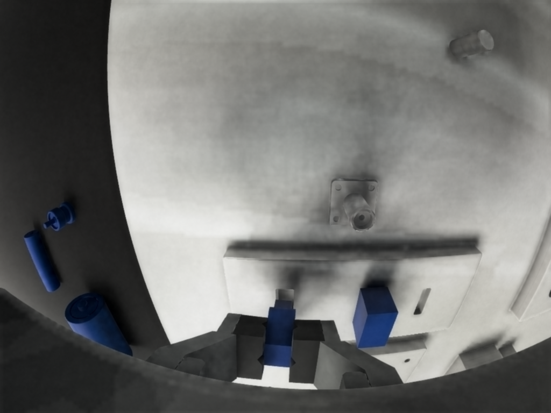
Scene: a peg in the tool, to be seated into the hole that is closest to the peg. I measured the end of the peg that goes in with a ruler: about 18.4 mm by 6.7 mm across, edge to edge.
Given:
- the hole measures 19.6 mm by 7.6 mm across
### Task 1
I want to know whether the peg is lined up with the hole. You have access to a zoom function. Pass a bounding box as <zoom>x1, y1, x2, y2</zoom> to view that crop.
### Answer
<zoom>230, 250, 390, 410</zoom>
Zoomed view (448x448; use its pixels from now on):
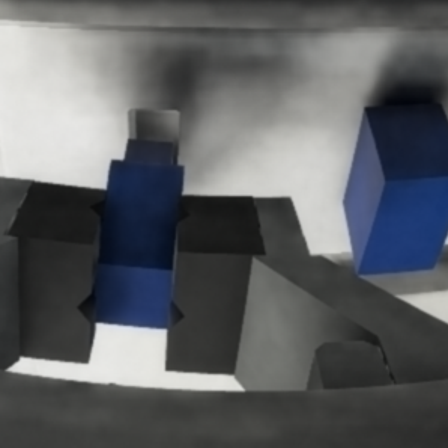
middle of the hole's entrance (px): [154, 157]
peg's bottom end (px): [146, 193]
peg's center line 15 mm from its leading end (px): [139, 250]
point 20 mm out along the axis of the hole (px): [144, 257]
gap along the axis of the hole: 5.6 mm
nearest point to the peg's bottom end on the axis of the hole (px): [151, 182]
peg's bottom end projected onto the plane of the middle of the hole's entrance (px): [148, 168]
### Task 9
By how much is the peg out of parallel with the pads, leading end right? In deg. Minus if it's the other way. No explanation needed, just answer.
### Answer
0
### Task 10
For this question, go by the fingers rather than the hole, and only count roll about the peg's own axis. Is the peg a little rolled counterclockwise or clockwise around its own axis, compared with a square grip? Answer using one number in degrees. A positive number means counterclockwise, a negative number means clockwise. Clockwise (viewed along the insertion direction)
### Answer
-1
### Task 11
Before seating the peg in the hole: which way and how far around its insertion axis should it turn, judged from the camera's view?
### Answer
counterclockwise 4°
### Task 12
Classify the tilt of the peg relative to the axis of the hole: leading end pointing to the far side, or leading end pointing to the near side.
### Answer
far side
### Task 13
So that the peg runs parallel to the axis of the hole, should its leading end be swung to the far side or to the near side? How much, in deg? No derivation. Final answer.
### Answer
16° to the near side
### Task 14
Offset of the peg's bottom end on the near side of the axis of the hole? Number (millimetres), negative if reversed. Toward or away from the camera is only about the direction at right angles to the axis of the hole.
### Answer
-2.5
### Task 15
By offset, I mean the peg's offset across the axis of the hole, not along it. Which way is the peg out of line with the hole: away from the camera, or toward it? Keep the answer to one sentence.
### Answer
It is out of line away from the camera.
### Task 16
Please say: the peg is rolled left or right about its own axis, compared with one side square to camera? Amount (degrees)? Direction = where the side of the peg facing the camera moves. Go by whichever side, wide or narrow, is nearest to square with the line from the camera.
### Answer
1° left
